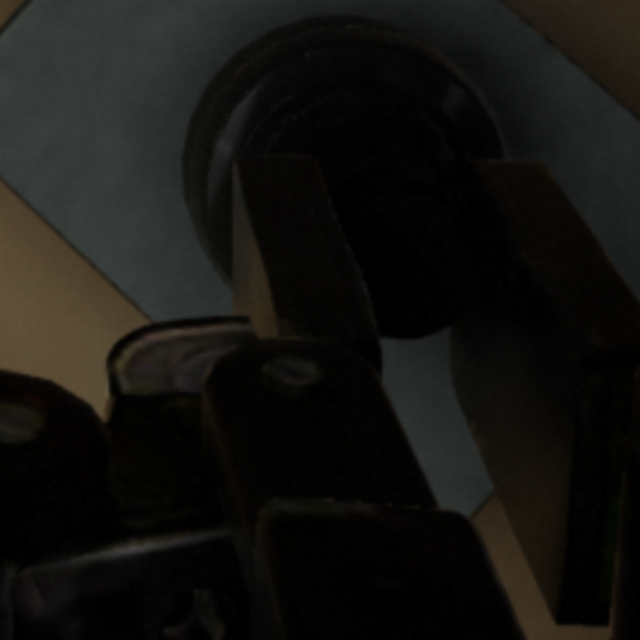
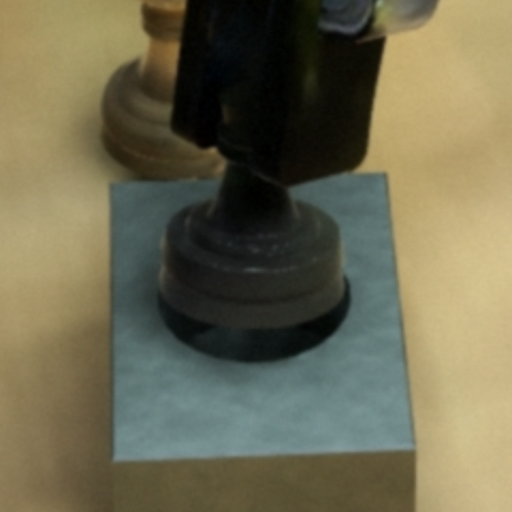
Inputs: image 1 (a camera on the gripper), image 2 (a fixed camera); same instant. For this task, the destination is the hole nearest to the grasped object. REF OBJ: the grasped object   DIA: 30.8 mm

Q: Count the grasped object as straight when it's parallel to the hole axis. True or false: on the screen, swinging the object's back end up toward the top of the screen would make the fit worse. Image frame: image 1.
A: False
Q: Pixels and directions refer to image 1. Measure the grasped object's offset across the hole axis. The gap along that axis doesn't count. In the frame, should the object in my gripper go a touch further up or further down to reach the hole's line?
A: down
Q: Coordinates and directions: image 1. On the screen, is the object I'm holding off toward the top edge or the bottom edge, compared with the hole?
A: top
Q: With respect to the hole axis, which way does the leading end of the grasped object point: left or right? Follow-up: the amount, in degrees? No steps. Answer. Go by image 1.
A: Left, 9°
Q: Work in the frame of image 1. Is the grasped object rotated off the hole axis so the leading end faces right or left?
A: Left
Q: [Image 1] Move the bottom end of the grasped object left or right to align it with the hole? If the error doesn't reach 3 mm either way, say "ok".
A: ok
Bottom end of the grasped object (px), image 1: [337, 167]
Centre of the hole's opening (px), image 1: [346, 180]
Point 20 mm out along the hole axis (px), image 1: [349, 188]
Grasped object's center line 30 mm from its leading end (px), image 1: [395, 251]
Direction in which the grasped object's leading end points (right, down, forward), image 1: [0.03, -0.13, 0.99]
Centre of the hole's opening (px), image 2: [254, 295]
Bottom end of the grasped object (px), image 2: [251, 284]
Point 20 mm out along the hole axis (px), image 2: [251, 205]
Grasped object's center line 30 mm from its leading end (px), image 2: [255, 121]
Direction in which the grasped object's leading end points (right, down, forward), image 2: [-0.02, 0.90, 0.43]
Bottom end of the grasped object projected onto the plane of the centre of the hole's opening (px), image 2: [252, 302]
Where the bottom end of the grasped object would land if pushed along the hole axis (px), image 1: [337, 166]
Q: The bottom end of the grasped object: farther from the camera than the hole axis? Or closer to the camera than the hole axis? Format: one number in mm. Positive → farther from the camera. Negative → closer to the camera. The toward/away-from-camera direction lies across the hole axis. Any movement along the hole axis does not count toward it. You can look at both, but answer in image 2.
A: -1.6
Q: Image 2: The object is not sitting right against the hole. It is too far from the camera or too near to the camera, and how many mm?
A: Too near to the camera, by 1.6 mm.
